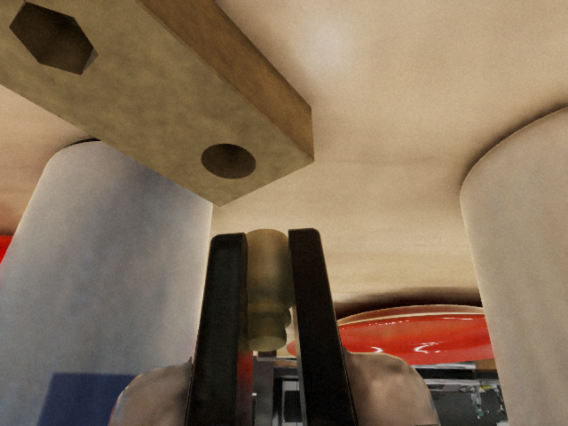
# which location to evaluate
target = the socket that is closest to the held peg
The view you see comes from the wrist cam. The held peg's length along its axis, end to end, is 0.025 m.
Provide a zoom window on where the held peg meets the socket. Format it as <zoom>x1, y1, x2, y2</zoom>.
<zoom>140, 120, 440, 420</zoom>
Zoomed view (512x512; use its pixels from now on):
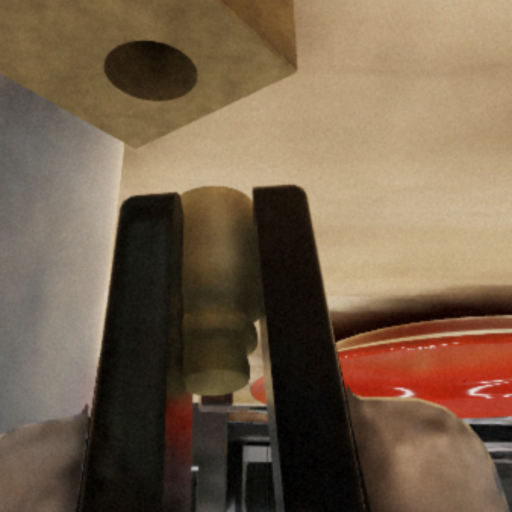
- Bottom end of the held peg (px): (211, 212)
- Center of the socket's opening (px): (151, 72)
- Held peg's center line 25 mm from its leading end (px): (217, 385)
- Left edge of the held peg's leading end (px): (165, 211)
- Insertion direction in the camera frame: [0.00, -0.86, 0.52]
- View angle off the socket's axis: 51°
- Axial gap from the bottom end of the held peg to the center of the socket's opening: 25.3 mm
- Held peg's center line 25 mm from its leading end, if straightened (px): (206, 396)
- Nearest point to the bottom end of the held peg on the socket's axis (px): (137, 210)
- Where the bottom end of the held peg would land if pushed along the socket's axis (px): (216, 75)
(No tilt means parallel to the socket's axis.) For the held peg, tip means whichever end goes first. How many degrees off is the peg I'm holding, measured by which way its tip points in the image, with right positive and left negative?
-2°
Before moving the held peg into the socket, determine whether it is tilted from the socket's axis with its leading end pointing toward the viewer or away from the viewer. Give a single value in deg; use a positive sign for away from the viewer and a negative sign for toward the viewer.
11
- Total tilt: 11°
